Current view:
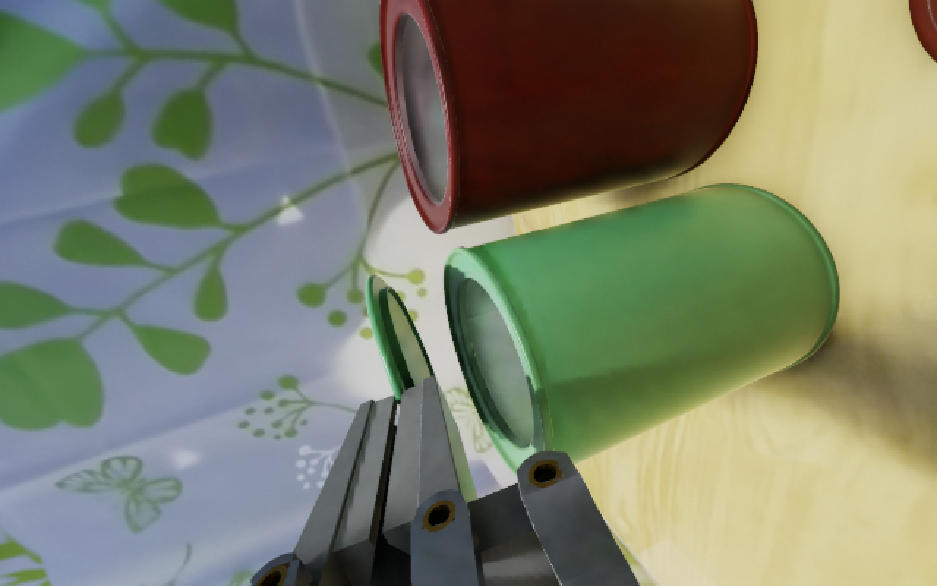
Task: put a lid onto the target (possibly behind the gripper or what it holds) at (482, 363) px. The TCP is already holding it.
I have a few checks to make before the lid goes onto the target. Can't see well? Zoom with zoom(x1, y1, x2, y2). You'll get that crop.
zoom(210, 46, 750, 586)
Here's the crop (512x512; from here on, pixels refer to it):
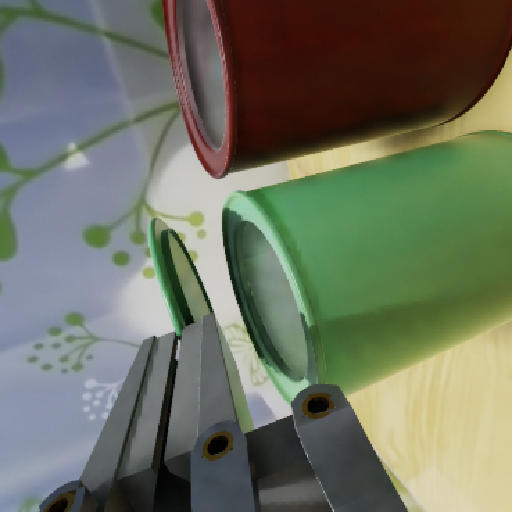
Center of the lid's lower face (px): [200, 300]
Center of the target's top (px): [259, 301]
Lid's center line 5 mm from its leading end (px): [190, 304]
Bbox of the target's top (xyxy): [221, 192, 319, 418]
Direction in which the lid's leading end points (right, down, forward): [0.92, -0.38, 0.06]
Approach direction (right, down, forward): [0.92, -0.27, 0.27]
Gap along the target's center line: 24 mm
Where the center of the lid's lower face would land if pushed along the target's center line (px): [247, 284]
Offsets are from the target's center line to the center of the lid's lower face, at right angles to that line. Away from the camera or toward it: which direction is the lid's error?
Away from the camera.
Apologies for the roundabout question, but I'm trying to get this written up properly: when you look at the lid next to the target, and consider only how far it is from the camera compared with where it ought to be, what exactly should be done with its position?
Move it closer to the camera
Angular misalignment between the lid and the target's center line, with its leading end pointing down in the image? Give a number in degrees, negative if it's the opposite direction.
-4
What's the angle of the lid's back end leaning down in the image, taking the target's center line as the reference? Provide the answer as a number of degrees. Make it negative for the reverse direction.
4
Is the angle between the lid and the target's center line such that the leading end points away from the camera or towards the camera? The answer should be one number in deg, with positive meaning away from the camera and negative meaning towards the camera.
-13
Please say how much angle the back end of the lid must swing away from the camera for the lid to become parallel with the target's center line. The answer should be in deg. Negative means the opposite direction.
-13
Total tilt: 14°
